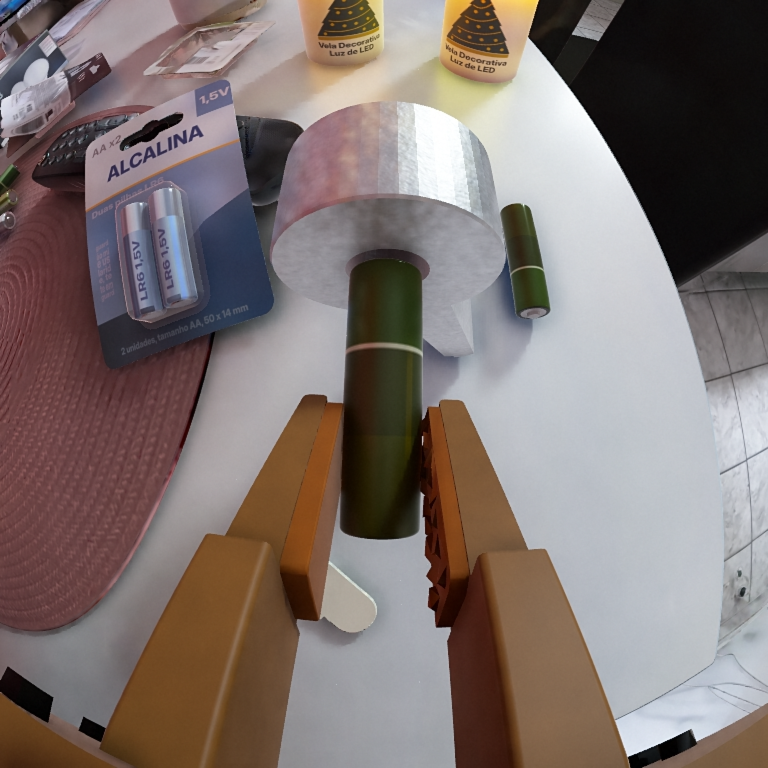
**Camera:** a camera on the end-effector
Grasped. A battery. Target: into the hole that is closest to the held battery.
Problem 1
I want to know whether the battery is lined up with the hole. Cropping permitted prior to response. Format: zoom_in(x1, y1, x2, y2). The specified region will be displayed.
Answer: zoom_in(210, 70, 570, 430)
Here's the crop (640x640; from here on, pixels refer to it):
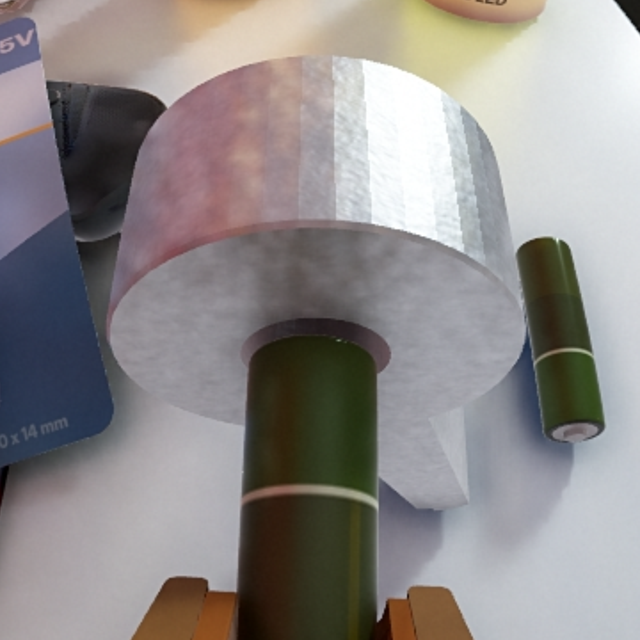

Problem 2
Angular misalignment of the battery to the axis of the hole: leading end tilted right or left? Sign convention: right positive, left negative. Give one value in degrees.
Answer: 1

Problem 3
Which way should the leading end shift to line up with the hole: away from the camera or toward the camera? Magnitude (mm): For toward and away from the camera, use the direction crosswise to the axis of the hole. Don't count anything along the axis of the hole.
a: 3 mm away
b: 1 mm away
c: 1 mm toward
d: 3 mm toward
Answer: a
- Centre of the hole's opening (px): (315, 356)
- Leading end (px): (313, 351)
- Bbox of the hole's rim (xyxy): [241, 317, 390, 388]
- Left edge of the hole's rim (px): (240, 356)
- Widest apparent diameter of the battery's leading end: 118 px
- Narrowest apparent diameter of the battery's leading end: 55 px
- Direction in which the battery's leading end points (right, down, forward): [0.02, -0.98, 0.18]
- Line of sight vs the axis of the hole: 62°
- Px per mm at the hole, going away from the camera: 4.1
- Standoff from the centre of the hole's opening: 1 mm
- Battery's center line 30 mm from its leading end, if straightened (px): (310, 622)
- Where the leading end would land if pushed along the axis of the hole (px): (313, 344)
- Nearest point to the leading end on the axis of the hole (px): (315, 363)
